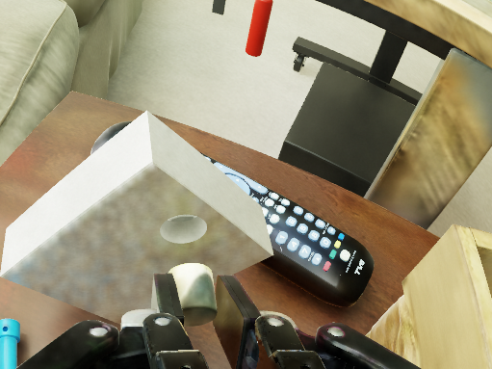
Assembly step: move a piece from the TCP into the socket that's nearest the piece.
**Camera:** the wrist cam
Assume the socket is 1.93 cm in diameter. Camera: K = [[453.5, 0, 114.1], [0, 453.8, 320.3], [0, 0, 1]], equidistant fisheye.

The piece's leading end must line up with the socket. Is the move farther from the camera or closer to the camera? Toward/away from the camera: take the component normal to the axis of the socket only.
Closer

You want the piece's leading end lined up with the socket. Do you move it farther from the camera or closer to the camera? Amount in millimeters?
Closer, 6.7 mm

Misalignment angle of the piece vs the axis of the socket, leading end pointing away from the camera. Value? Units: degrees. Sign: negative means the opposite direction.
-1
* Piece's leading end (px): (189, 273)
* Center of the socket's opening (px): (183, 229)
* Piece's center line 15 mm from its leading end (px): (192, 306)
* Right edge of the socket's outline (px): (207, 226)
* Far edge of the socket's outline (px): (185, 243)
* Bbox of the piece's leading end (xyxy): [166, 261, 211, 284]
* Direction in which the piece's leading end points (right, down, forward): [-0.02, -0.91, 0.42]
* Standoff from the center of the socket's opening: 17.2 mm
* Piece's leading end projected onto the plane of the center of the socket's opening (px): (184, 239)
